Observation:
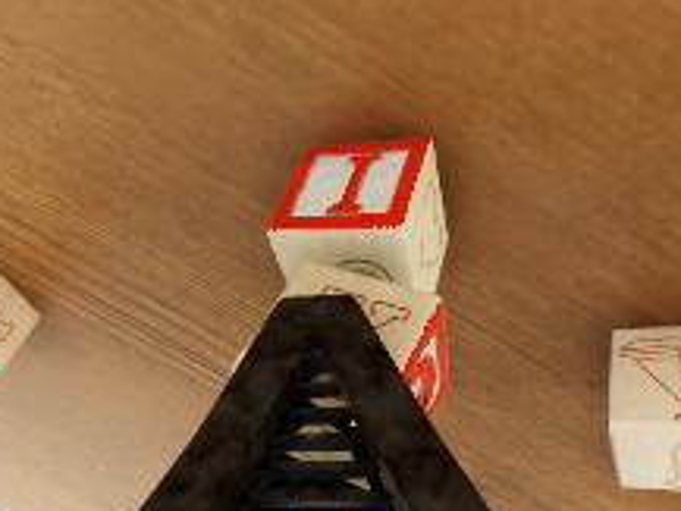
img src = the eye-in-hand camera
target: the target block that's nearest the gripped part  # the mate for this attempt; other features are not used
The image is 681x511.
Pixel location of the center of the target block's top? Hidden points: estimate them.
x=346, y=282

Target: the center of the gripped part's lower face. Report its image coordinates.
x=380, y=321

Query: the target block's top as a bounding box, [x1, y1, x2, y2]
[262, 227, 426, 331]

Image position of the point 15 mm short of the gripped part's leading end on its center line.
x=347, y=377

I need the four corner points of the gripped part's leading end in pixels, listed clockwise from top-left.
x=304, y=255, x=446, y=293, x=451, y=383, x=331, y=342

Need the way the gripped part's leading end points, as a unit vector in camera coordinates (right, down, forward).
[0.50, -0.76, 0.42]

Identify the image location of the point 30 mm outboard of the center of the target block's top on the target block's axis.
x=305, y=394

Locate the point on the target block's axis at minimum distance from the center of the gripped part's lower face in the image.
x=338, y=305

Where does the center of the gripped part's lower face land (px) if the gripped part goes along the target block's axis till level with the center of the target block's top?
x=388, y=298

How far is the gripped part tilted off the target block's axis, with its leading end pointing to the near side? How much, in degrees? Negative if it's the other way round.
8

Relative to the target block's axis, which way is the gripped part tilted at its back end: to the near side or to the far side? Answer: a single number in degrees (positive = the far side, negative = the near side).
8

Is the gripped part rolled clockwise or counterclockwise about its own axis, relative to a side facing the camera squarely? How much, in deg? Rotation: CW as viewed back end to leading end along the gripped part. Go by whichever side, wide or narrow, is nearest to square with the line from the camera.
Counterclockwise, 24°

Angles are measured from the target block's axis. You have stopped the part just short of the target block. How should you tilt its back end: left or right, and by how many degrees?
Right, 11°

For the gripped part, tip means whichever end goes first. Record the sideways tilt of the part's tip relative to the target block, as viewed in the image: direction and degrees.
Right, 11°

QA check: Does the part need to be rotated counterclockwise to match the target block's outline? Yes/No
Yes

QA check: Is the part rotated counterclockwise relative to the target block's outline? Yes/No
No
